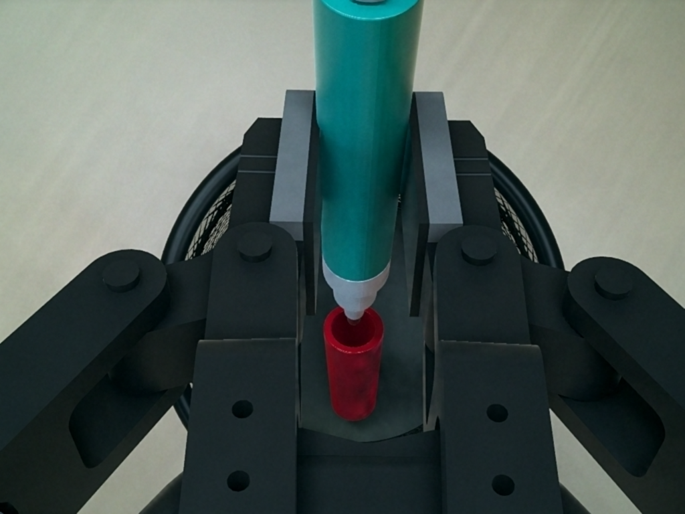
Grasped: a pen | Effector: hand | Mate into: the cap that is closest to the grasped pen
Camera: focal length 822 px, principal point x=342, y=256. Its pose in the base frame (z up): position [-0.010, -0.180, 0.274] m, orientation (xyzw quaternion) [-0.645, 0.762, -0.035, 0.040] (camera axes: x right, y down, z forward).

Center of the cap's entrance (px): x=353, y=327
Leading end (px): x=353, y=320
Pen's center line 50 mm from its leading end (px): x=357, y=237
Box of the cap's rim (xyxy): [331, 309, 376, 346]
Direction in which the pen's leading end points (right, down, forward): [0.00, 0.44, 0.90]
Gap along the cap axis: 1.9 mm
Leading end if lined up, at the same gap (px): x=353, y=323
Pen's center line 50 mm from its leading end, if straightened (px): x=354, y=199
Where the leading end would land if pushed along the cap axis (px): x=353, y=324
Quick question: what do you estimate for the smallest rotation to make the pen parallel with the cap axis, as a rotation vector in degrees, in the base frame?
[1, 12, 0]
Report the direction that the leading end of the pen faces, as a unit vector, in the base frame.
[-0.33, 0.07, -0.94]
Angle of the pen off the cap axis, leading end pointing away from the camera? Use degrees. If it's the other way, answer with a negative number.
12
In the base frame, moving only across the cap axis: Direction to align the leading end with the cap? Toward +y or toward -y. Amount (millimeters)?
+y, 0.2 mm
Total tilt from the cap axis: 12 deg
